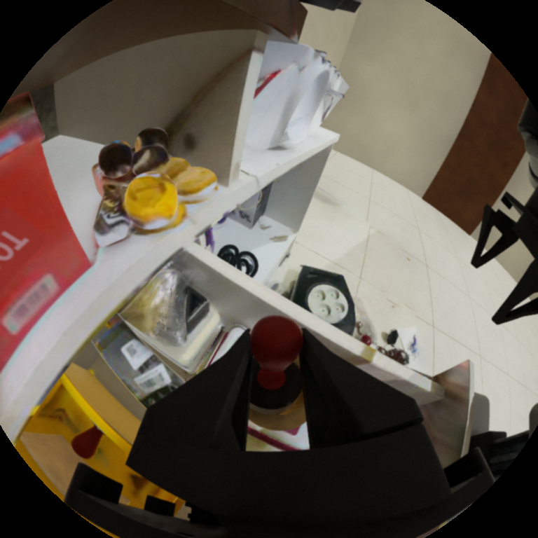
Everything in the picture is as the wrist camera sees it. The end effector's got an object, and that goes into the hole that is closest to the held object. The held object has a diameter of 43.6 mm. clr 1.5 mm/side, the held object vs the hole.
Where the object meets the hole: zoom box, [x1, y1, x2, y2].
[180, 300, 340, 460]
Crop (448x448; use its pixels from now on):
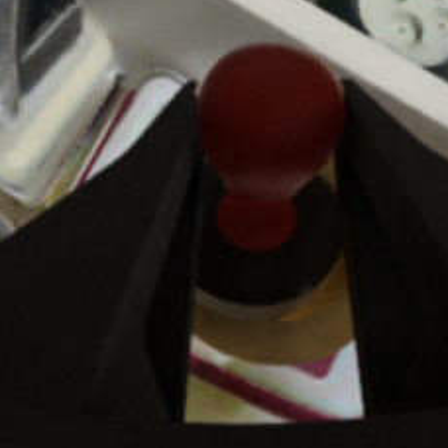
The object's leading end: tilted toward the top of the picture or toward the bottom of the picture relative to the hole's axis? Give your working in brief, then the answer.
Leading end at (252, 243)
50 mm back along its center line: (265, 142)
If it were straight, that would be at (311, 202)
The difference has a component of 61.5 px toward the top of the picture
At about 4.95 px/mm, that's 61.5 / 4.95 = 12.4 mm
Its rear end leans asin(12.4 / 50) = 14° that way, so its leading end points toward the bottom of the picture
Answer: down
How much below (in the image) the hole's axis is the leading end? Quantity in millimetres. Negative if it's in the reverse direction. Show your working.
Leading end at (252, 243), hole at (281, 240)
Gap along the axis ≈ 8.9 mm
Pushed straight in, it lands at (245, 247)
Its miss has a component of 8.6 px toward the bottom of the picture
Scale that way ≈ 3.43 px/mm
Offset = 8.6 / 3.43 = 2.5 mm
Answer: 2.5
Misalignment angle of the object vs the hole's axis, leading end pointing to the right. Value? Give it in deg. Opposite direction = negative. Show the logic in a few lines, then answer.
Leading end at (252, 243)
50 mm back along its center line: (265, 142)
If it were straight, that would be at (311, 202)
The difference has a component of 40.9 px to the left
At about 5.13 px/mm, that's 40.9 / 5.13 = 8.0 mm
Its rear end leans asin(8.0 / 50) = 9° that way, so its leading end points to the right
Answer: 9
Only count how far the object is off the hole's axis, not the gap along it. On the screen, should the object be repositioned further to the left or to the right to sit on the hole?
It should be repositioned further to the right.
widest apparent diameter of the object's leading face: 170 px
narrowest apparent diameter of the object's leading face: 147 px
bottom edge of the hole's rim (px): (283, 321)
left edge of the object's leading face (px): (167, 243)
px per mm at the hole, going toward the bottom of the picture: 3.4
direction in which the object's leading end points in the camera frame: [-0.05, 0.82, 0.58]
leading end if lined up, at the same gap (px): (290, 234)
